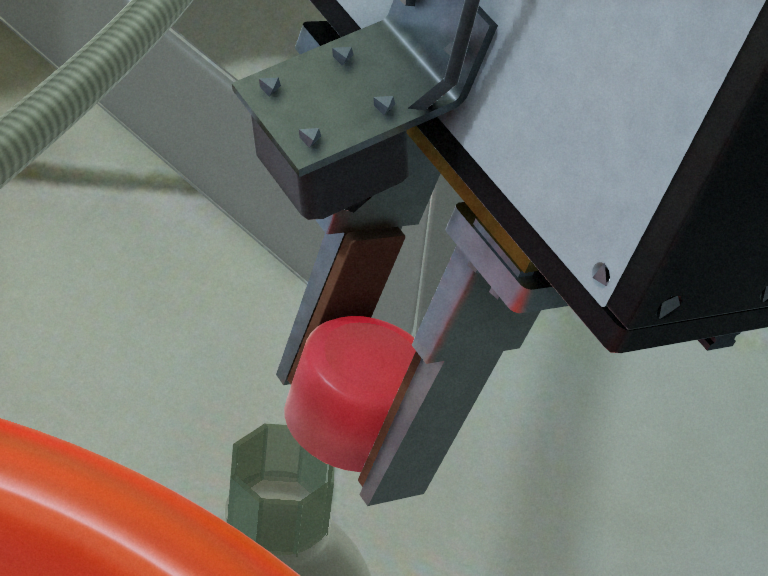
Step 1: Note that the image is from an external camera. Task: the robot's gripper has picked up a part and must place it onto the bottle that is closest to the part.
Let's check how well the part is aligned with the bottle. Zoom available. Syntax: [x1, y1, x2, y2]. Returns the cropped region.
[110, 236, 450, 576]
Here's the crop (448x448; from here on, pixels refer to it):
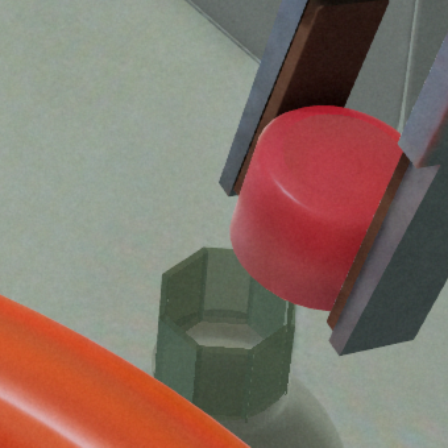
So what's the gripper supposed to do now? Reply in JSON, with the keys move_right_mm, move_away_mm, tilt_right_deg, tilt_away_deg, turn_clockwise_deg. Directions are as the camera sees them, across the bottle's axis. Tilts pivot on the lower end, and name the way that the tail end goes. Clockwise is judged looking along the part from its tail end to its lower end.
{"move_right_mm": -14.1, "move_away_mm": -4.9, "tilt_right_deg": -10, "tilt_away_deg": -6, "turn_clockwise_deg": 0}
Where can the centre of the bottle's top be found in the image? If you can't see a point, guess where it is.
x=228, y=300
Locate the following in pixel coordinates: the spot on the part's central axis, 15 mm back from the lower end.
x=335, y=193
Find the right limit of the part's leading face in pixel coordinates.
x=395, y=273
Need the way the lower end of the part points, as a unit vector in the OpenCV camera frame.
[-0.27, 0.75, 0.61]
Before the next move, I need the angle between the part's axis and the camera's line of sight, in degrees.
48
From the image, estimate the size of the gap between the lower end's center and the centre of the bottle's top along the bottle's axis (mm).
9
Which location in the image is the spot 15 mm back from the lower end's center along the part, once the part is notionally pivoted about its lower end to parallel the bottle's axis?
x=320, y=197
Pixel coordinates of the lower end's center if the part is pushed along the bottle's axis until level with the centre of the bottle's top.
x=308, y=288
